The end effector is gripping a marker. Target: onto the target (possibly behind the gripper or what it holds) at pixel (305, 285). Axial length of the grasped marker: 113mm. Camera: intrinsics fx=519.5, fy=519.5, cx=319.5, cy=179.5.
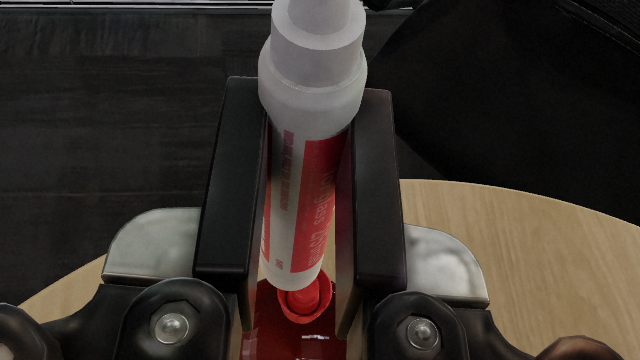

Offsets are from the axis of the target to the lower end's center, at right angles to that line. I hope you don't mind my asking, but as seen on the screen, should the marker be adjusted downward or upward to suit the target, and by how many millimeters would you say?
Downward, 3.1 mm

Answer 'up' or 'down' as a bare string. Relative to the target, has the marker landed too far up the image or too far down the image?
up

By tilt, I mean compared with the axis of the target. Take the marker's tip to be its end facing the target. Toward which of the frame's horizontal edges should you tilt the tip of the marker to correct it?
Toward the top edge

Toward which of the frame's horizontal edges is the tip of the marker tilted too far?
Toward the bottom edge

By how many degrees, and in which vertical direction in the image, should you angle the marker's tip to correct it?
2.8° up

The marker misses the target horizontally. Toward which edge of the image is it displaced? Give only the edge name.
left
